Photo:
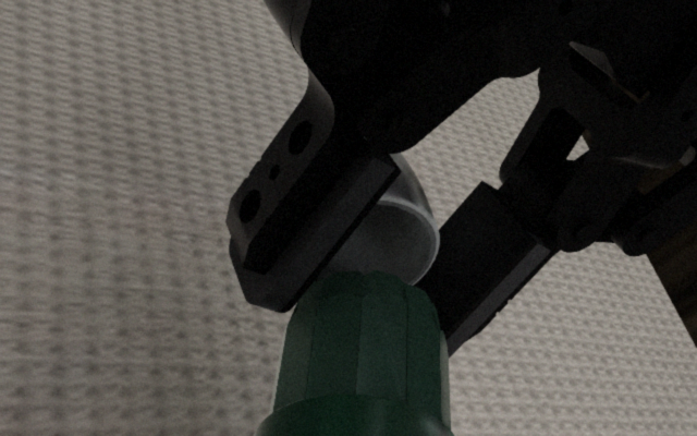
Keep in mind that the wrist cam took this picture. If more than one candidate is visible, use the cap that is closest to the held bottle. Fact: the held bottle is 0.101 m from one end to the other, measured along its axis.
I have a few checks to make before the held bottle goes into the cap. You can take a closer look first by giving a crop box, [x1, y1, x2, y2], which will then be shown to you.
[160, 56, 540, 436]
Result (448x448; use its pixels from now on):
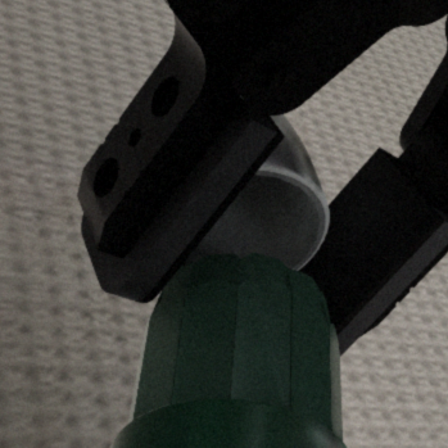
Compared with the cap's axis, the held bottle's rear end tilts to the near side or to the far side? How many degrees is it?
near side, 9°
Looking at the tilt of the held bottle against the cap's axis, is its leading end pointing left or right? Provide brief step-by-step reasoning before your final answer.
Leading end at (242, 309)
20 mm back along its center line: (236, 406)
If it were straight, that would be at (269, 411)
The difference has a component of 30.6 px left
At about 6.28 px/mm, that's 30.6 / 6.28 = 4.9 mm
Its rear end leans asin(4.9 / 20) = 14° that way, so its leading end points right
Final answer: right
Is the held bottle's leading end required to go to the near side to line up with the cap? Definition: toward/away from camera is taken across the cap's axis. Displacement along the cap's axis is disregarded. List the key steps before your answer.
Leading end at (242, 309), cap at (227, 240)
Gap along the axis ≈ 13.1 mm
Pushed straight in, it lands at (227, 252)
Its miss has a component of 11.1 px to the far side
Scale that way ≈ 3.34 px/mm
Offset = 11.1 / 3.34 = 3.3 mm
Final answer: yes
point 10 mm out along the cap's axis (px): (239, 284)
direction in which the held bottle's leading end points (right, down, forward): [0.07, -0.67, 0.74]
